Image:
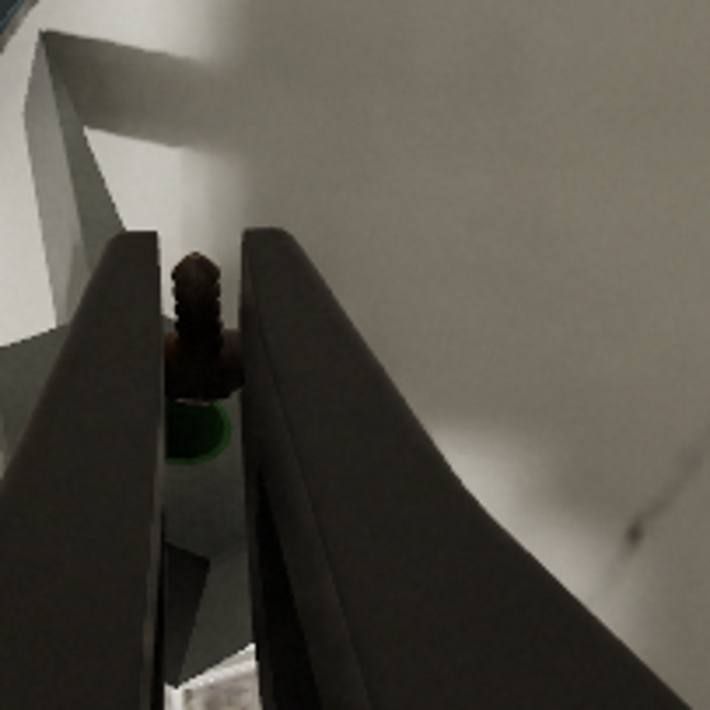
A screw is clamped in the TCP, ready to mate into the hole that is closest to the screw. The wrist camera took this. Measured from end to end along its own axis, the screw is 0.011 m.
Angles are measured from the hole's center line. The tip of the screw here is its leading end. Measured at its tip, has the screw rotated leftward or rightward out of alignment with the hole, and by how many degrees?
Rightward, 13.3°
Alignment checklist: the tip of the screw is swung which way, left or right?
right
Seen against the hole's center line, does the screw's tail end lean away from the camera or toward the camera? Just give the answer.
Toward
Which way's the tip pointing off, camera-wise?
Away from the camera.
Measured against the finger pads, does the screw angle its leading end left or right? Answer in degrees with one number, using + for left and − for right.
-2.5
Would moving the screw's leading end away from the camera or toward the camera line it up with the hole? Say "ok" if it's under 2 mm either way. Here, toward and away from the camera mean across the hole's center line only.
Away
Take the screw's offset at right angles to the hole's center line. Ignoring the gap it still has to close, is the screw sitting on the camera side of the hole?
Yes
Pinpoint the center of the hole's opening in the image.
(164, 417)
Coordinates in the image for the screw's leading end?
(201, 381)
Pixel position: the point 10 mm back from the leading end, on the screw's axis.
(194, 266)
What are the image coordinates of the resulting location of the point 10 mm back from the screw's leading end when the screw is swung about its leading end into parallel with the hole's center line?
(233, 258)
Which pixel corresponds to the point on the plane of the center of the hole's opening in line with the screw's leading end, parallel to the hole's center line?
(169, 503)
